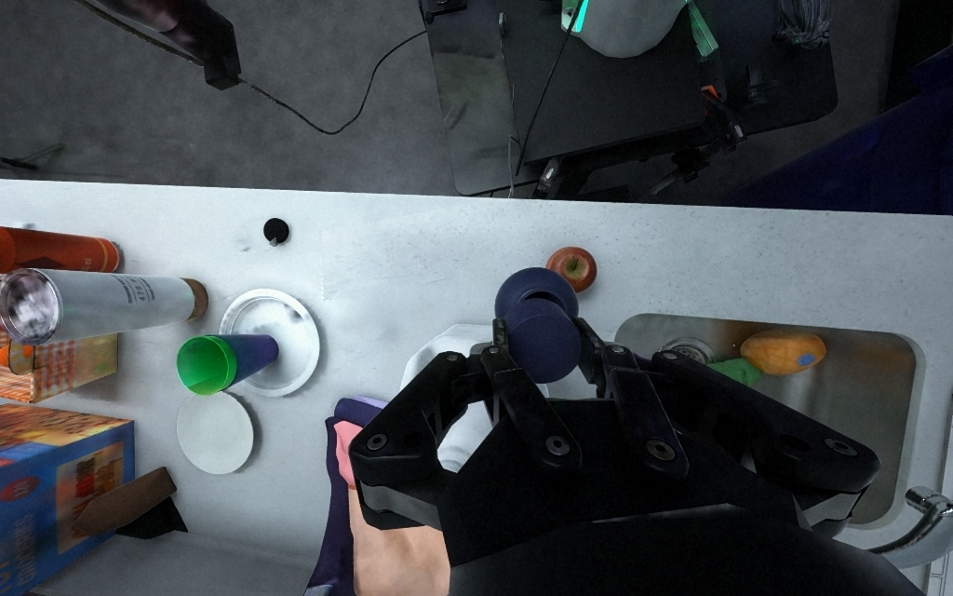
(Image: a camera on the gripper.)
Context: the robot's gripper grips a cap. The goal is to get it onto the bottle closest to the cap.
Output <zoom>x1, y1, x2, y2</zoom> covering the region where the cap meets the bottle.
<zoom>430, 260, 570, 400</zoom>
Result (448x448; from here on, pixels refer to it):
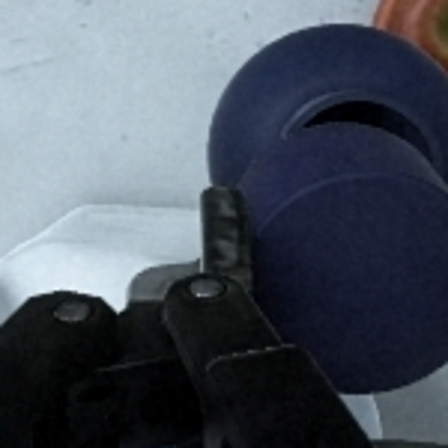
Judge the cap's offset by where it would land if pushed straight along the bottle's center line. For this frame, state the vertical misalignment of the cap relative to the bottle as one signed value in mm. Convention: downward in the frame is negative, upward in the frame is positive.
-7 mm
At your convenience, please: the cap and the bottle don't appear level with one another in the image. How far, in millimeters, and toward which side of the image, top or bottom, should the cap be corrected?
Toward the top, 7 mm
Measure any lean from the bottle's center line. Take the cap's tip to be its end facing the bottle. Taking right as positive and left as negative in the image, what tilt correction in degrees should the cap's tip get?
5°
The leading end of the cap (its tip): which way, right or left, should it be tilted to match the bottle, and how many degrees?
Right, 5°
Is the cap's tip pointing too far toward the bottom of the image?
No
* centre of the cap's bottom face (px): (336, 223)
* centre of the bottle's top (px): (358, 173)
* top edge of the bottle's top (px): (359, 90)
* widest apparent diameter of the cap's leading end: 219 px
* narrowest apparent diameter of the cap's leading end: 195 px
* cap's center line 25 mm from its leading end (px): (360, 282)
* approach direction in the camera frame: [0.12, -0.05, 0.99]
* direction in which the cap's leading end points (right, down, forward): [0.03, -0.30, 0.95]
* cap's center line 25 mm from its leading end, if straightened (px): (349, 246)
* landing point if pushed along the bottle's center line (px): (326, 205)
